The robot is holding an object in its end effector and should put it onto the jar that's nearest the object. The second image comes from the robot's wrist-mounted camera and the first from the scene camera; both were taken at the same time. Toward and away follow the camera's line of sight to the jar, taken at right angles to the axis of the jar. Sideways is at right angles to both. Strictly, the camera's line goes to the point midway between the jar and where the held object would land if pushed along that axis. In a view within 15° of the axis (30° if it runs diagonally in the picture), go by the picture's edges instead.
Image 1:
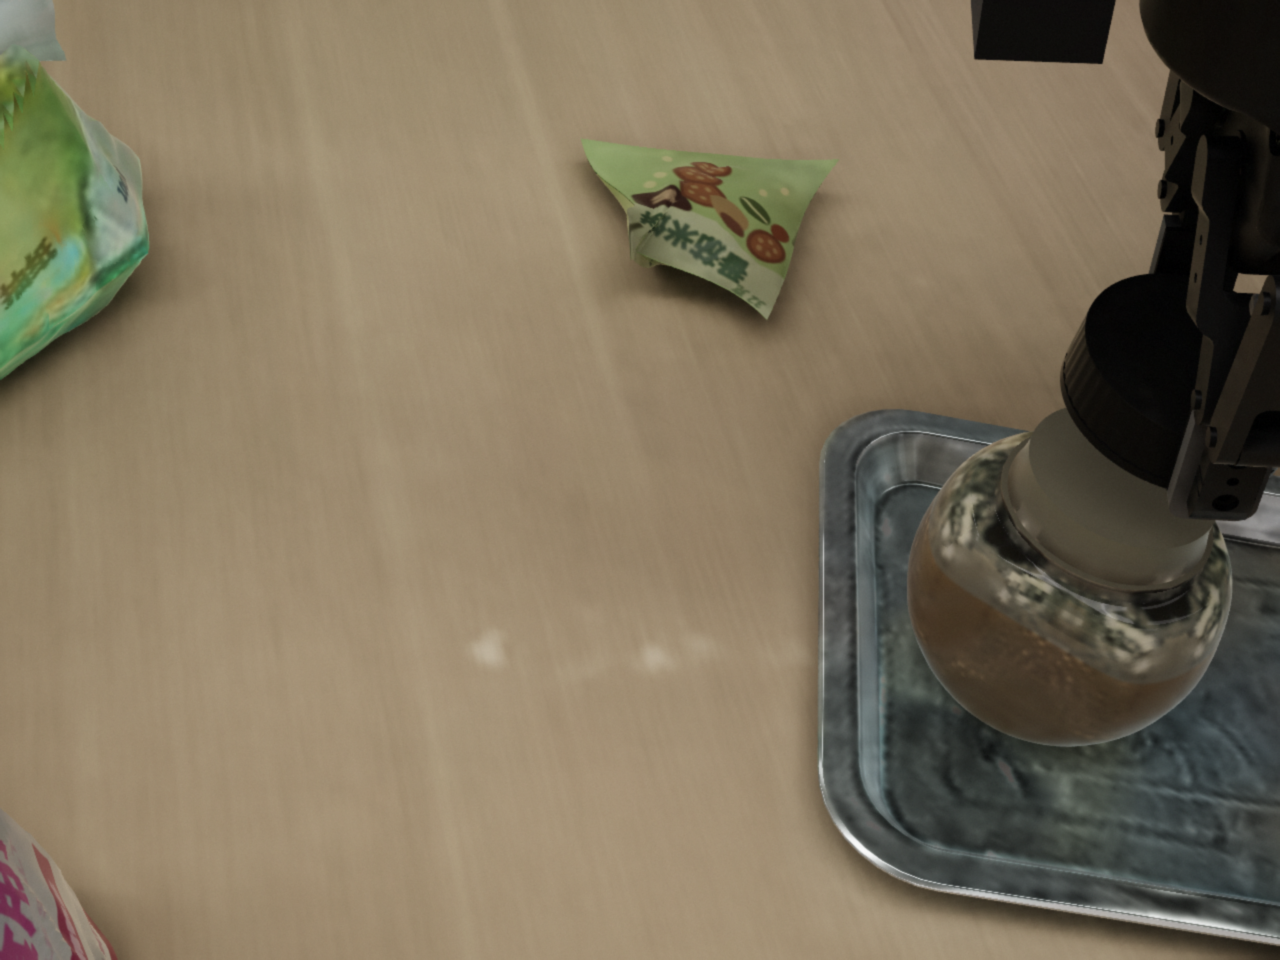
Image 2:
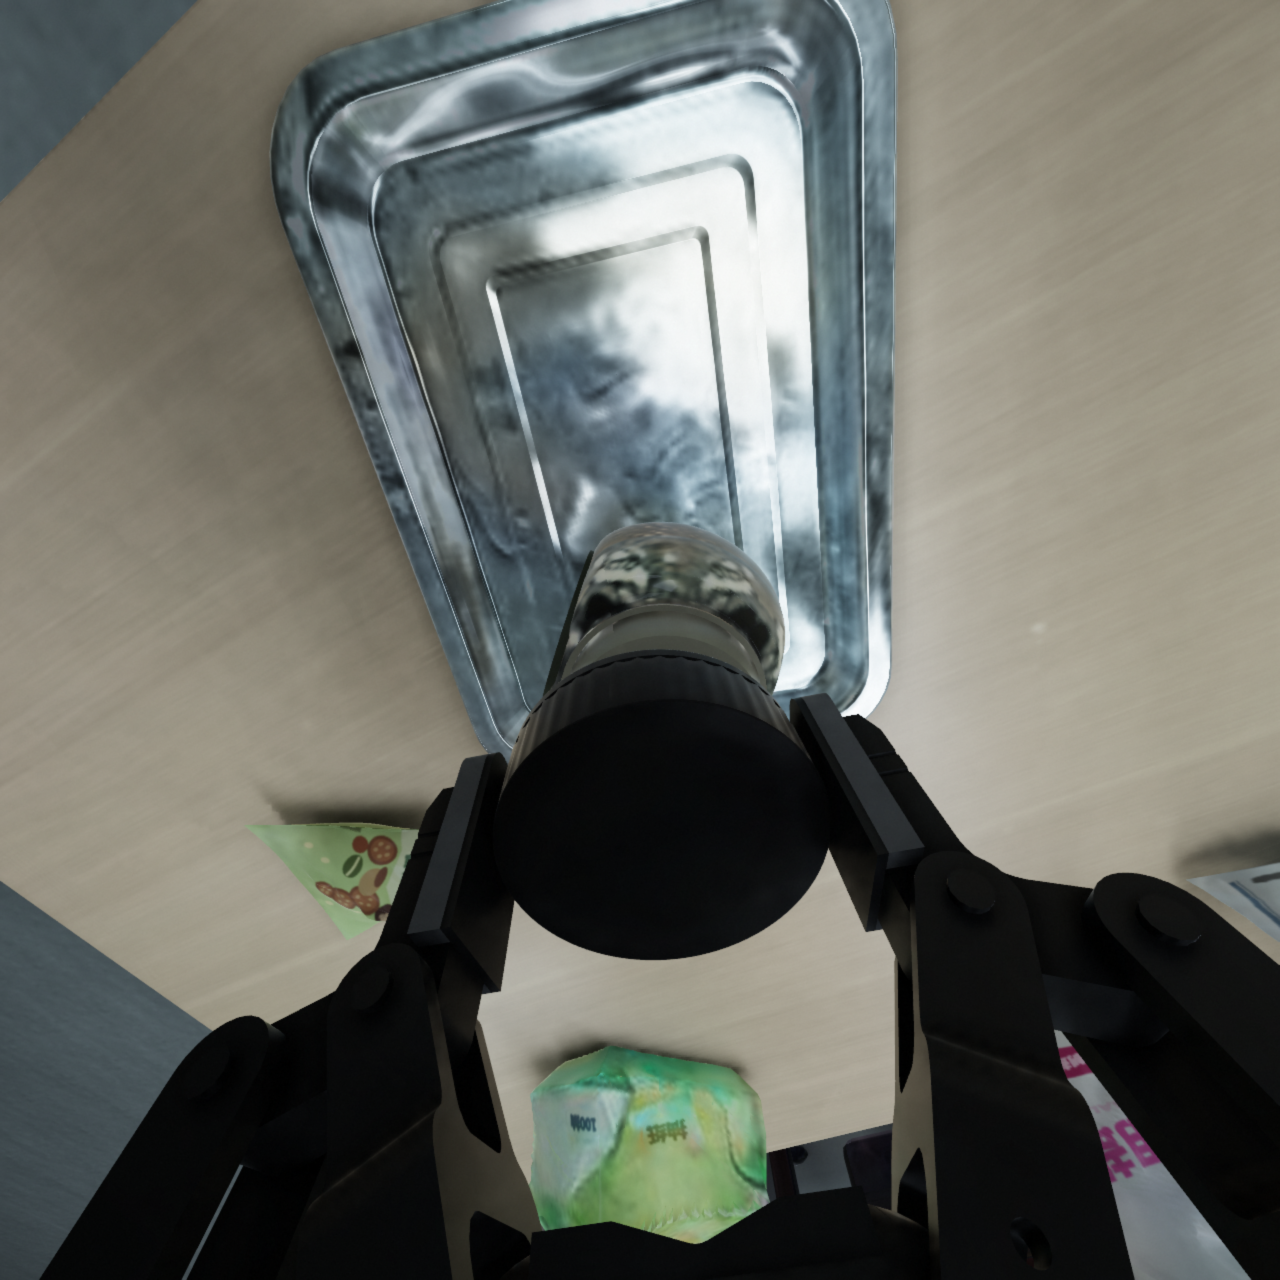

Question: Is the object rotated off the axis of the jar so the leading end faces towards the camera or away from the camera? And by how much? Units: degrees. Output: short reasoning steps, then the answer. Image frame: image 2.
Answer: If it were straight, the object would be seen about 39° from end-on
It's seen about 39° from end-on
Its rear end leans 39 - 39 = 0°
Final answer: 0 deg
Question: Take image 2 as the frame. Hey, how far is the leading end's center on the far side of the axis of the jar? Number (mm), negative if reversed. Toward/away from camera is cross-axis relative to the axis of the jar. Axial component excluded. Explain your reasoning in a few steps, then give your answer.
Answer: Image 2: leading end at [655, 779], jar at [664, 728]
Image 1: leading end at [1173, 405], jar at [1124, 474]
Let g be the gap along the axis, d the offset away from image 2's camera, and s the offset to the right in image 2
s ≈ -2.6 mm
In image 2 it looks 11.0 mm out along the axis: 0.55 g + 0.84 d + 0.01 s = 11.0
In image 1 it looks 22.3 mm out along the axis: 0.77 g - 0.19 d - 0.62 s = 22.3
Solving: g = 25.9 mm, d = -3.8 mm
Final answer: -3.8
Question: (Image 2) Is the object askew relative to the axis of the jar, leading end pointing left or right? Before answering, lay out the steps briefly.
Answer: Leading end at [655, 779]
10 mm back along its center line: [658, 811]
If it were straight, that would be at [656, 811]
The difference has a component of 2.8 px right
At about 4.93 px/mm, that's 2.8 / 4.93 = 0.6 mm
Its rear end leans asin(0.6 / 10) = 3° that way, so its leading end points left
Final answer: Left
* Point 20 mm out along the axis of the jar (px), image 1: [1151, 423]
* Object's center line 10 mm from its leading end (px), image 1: [1187, 380]
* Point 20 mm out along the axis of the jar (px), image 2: [666, 775]
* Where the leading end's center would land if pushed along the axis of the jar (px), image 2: [654, 716]
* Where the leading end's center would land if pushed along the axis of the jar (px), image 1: [1137, 471]
